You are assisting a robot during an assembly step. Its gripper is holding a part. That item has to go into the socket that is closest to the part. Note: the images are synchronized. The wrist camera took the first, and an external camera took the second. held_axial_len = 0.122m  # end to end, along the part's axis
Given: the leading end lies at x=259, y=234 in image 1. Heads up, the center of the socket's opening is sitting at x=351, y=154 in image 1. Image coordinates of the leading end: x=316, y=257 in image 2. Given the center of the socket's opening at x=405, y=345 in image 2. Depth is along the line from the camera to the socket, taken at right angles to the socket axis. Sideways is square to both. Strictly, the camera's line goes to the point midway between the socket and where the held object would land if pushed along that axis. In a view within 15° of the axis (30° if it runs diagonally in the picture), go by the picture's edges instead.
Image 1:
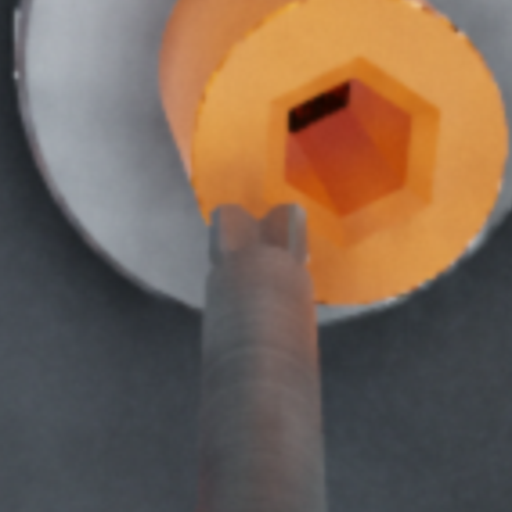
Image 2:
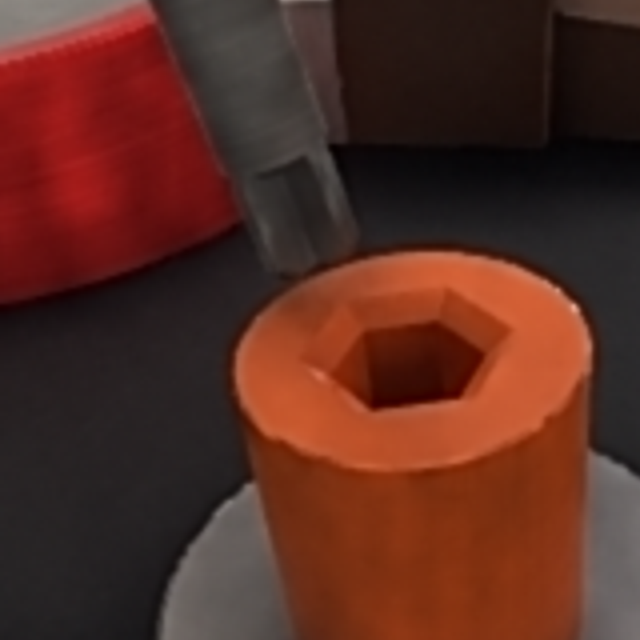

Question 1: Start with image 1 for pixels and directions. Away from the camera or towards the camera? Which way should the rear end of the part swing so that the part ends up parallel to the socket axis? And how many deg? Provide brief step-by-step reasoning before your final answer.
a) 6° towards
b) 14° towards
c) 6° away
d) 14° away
Leading end at x=259, y=234
30 mm back along its center line: x=260, y=431
If it were straight, that would be at x=314, y=359
The difference has a component of 42.0 px away from the camera
At about 12.61 px/mm, that's 42.0 / 12.61 = 3.3 mm
Its rear end leans asin(3.3 / 30) = 6° that way, so its leading end points towards the camera
=> a

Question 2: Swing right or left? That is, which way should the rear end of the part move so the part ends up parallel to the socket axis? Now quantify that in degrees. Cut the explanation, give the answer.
Right, 12°

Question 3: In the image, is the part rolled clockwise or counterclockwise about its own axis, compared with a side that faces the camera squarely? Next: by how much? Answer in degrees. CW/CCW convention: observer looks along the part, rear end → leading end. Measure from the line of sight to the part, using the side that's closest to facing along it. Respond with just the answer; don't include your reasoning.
Counterclockwise, 1°
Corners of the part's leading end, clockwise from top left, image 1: x=213, y=195, x=302, y=194, x=303, y=272, x=216, y=273
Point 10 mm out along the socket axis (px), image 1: x=372, y=186
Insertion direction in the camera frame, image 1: [-0.19, -0.45, 0.87]
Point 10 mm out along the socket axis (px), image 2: x=393, y=236
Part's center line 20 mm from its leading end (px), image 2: x=225, y=27
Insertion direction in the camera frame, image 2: [0.17, 0.78, 0.60]
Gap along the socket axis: 4.2 mm
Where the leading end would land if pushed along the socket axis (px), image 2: x=322, y=298
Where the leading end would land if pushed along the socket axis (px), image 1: x=252, y=219
